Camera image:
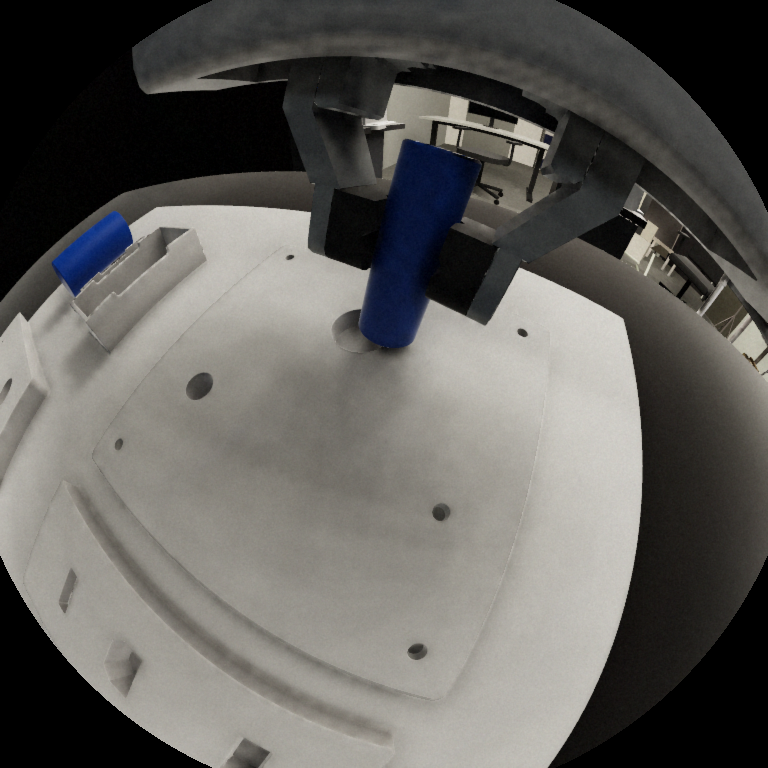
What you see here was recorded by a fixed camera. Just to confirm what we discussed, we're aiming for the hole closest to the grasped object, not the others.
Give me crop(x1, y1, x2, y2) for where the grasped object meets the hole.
crop(230, 140, 550, 460)
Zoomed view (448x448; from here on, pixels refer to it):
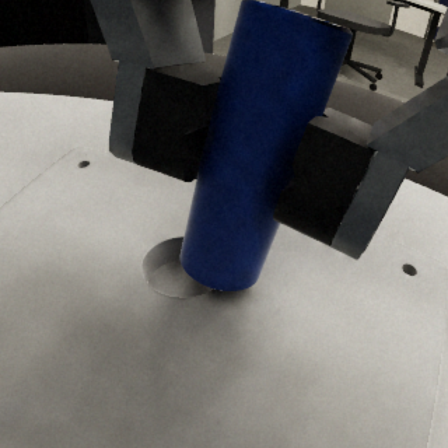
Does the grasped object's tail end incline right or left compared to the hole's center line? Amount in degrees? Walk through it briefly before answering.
Bottom at [220, 264]
30 mm back along its center line: [263, 123]
If it were straight, that would be at [229, 126]
The difference has a component of 35.4 px right
At about 6.54 px/mm, that's 35.4 / 6.54 = 5.4 mm
Its tail end leans asin(5.4 / 30) = 10° that way, so its bottom points left
Answer: Right, 10°
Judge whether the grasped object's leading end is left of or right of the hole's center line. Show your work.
Bottom at [220, 264], hole at [184, 264]
Gap along the axis ≈ 2.1 mm
Pushed straight in, it lands at [219, 271]
Its miss has a component of 35.7 px right
Scale that way ≈ 4.93 px/mm
Offset = 35.7 / 4.93 = 7.2 mm
Answer: Right
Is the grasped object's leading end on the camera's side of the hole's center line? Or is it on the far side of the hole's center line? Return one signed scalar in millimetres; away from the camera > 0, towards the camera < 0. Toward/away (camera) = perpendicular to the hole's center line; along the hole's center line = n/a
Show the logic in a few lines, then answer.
Bottom at [220, 264], hole at [184, 264]
Gap along the axis ≈ 2.1 mm
Pushed straight in, it lands at [219, 271]
Its miss has a component of 6.2 px towards the camera
Scale that way ≈ 3.53 px/mm
Offset = 6.2 / 3.53 = 1.8 mm
Answer: -1.8
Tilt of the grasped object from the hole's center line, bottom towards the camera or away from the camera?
Towards
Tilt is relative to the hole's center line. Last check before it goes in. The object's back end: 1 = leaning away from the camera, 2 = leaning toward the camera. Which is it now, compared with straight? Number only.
1
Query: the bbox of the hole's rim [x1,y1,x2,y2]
[142, 236, 226, 296]
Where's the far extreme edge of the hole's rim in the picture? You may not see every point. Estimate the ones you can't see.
[185, 236]
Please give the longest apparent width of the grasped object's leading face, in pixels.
82 px
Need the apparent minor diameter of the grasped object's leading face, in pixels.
50 px
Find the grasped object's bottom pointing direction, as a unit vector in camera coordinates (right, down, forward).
[-0.22, 0.62, 0.75]
